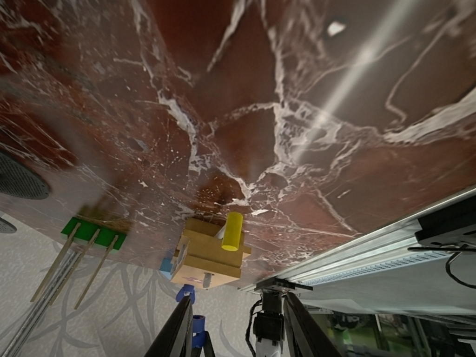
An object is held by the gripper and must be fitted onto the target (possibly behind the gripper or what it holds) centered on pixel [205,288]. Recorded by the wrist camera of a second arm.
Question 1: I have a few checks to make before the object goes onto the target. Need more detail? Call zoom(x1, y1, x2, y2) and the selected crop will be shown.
zoom(150, 257, 250, 357)
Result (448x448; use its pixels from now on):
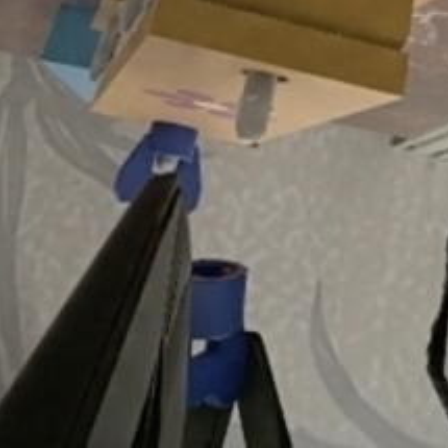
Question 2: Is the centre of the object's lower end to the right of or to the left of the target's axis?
Left
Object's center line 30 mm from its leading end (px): (192, 413)
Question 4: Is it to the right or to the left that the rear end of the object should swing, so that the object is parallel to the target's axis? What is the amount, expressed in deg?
Left, 9°
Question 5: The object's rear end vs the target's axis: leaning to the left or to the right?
Right
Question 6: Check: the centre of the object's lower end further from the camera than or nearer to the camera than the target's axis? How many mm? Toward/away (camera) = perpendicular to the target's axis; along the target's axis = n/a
Unclear from this view: probably between 9 mm nearer and 12 mm further. A closer look or another angle would help.
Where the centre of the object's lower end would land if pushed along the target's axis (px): (237, 140)
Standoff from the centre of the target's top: 30 mm
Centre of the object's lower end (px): (207, 268)
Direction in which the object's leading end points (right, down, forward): [0.04, -0.91, 0.41]
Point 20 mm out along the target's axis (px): (228, 225)
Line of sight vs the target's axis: 84°
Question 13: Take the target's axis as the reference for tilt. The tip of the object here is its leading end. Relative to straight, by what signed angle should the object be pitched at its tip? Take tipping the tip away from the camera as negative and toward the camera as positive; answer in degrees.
-13°
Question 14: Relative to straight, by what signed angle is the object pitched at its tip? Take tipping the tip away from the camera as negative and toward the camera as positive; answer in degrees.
+13°
